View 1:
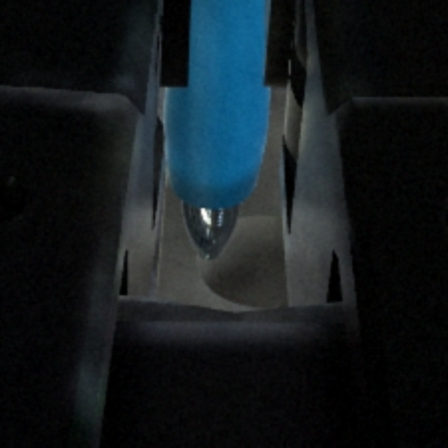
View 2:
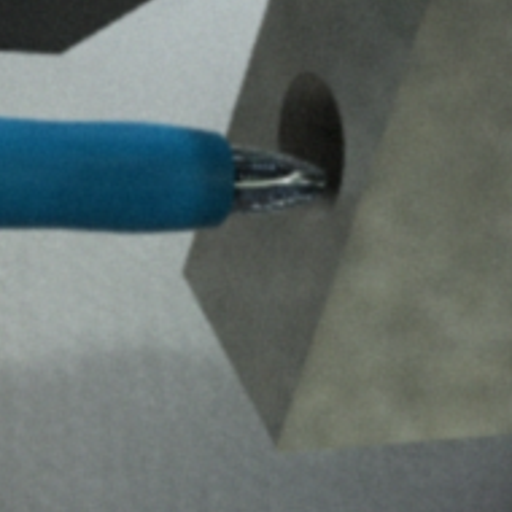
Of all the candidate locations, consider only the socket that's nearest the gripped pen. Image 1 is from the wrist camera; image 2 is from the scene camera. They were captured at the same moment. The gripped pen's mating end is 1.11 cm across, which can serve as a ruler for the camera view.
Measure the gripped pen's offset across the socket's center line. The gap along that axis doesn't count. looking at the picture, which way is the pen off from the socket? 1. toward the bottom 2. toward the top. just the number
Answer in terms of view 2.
1
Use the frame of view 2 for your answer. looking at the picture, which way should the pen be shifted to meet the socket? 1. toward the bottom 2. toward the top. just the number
2
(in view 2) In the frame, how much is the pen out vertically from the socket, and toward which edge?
3.9 mm, toward the bottom edge
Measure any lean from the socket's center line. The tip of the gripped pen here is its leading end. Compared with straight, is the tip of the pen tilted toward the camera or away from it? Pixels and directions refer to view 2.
The tip is tilted 3° away from the camera.
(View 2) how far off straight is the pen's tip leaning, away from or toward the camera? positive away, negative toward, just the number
+3°
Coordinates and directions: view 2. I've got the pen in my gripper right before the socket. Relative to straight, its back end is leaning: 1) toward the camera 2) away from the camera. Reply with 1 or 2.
1
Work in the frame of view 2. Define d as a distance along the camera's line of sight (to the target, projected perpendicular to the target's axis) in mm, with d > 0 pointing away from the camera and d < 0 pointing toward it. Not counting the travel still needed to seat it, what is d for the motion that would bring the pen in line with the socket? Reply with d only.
4.7
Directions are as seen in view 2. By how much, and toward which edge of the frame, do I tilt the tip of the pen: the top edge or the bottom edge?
5° toward the top edge
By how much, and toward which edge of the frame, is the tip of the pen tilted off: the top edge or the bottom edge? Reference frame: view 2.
5° toward the bottom edge
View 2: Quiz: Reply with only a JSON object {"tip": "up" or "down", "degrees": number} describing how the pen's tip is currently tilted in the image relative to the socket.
{"tip": "down", "degrees": 5}
